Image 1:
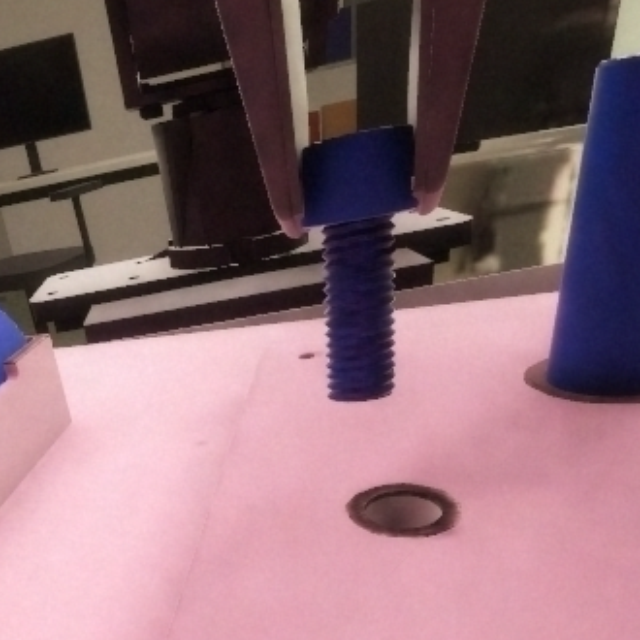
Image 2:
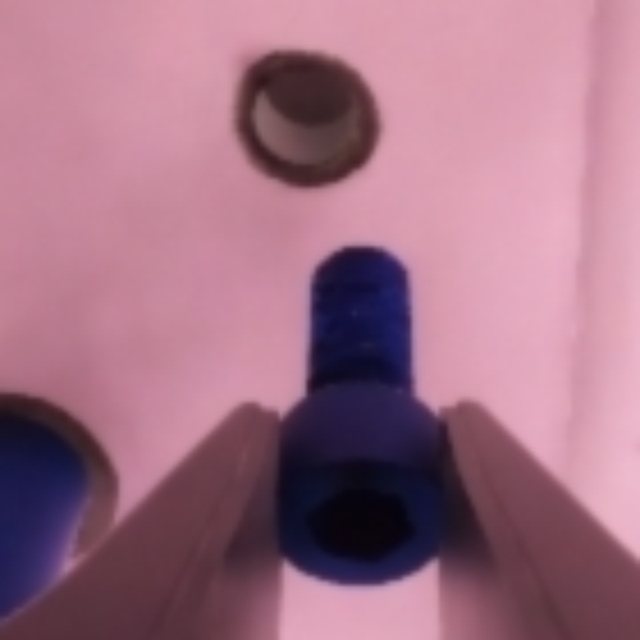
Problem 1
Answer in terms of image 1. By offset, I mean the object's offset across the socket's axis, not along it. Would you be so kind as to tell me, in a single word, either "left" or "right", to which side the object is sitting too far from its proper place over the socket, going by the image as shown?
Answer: left
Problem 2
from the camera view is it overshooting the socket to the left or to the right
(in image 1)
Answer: to the left
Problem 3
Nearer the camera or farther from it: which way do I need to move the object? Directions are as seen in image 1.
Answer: Nearer the camera.
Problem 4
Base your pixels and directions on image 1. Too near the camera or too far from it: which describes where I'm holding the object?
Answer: Too far from it.
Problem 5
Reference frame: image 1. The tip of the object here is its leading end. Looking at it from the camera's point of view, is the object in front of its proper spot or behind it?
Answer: behind
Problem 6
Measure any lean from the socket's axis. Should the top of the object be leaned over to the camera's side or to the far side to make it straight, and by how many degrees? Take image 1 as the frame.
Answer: To the camera's side, 8 degrees.
